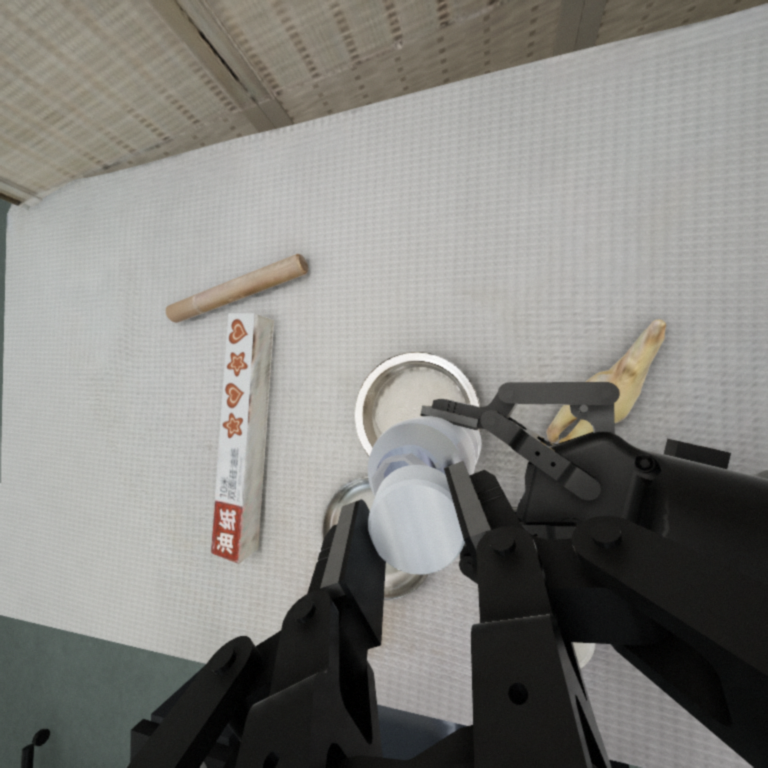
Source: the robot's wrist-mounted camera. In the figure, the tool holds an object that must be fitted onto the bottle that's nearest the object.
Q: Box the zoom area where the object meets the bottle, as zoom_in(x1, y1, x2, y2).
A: zoom_in(320, 400, 520, 600)
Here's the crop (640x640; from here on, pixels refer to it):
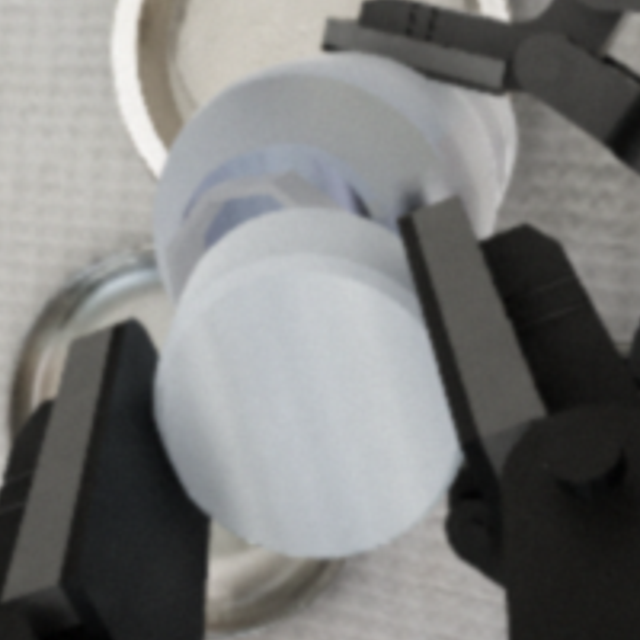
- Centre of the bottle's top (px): (252, 275)
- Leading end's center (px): (313, 343)
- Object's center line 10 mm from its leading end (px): (310, 384)
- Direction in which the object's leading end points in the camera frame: [0.13, -0.08, 0.99]
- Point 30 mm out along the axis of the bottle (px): (181, 337)
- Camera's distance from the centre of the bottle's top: 16.4 cm
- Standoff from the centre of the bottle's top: 26 mm
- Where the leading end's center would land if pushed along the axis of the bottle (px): (356, 287)
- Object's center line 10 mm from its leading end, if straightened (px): (293, 371)
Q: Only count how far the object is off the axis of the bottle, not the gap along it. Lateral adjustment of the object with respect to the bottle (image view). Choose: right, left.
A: Left
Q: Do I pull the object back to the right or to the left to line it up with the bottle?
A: left
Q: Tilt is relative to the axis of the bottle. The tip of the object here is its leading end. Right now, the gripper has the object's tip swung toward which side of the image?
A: Left
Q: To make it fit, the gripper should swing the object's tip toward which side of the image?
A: Right
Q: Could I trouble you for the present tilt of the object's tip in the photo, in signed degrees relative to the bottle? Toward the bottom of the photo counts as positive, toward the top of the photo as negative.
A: -7°
